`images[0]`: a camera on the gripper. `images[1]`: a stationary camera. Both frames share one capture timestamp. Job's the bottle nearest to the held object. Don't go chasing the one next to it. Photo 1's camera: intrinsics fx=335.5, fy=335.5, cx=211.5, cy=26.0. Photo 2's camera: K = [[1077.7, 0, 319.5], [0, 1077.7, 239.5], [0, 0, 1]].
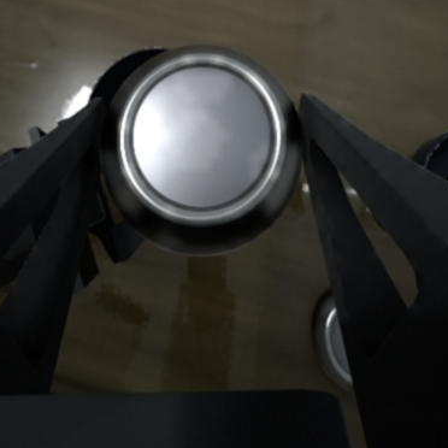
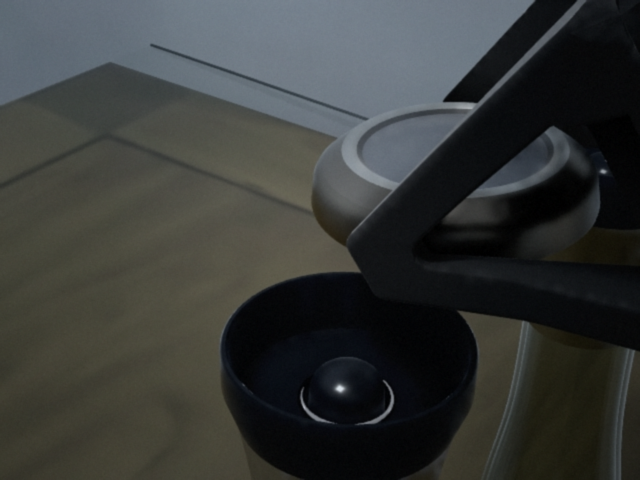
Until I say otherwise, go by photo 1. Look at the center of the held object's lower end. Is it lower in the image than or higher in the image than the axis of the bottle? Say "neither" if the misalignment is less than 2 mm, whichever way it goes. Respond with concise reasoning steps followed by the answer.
Lower end at [202, 138], bottle at [153, 110]
Gap along the axis ≈ 30.4 mm
Pushed straight on, it lands at [203, 148]
Its miss has a component of 38.6 px toward the bottom of the picture
Scale that way ≈ 2.46 px/mm
Offset = 38.6 / 2.46 = 15.7 mm
=> Lower
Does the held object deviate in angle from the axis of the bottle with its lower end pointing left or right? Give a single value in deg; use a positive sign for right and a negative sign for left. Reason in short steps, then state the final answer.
Lower end at [202, 138]
10 mm back along its center line: [202, 131]
If it were straight, that would be at [201, 134]
The difference has a component of 0.2 px right
At about 3.31 px/mm, that's 0.2 / 3.31 = 0.1 mm
Its upper end leans asin(0.1 / 10) = 1° that way, so its lower end points left
=> -1
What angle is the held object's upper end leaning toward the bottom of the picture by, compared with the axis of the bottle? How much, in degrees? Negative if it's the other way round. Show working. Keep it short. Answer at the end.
Lower end at [202, 138]
10 mm back along its center line: [202, 131]
If it were straight, that would be at [201, 134]
The difference has a component of 2.7 px toward the top of the picture
At about 3.43 px/mm, that's 2.7 / 3.43 = 0.8 mm
Its upper end leans asin(0.8 / 10) = 5° that way, so its lower end points toward the bottom of the picture
=> -5
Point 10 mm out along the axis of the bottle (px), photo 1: [150, 104]
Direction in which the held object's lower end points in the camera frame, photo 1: [-0.02, 0.51, 0.86]
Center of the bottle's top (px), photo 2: [349, 341]
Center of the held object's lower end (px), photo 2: [453, 198]
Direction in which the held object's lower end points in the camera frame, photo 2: [0.05, 0.87, 0.49]
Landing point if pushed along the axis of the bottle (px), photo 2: [442, 308]
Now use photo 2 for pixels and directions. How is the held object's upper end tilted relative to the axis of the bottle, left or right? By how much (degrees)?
Left, 4 degrees
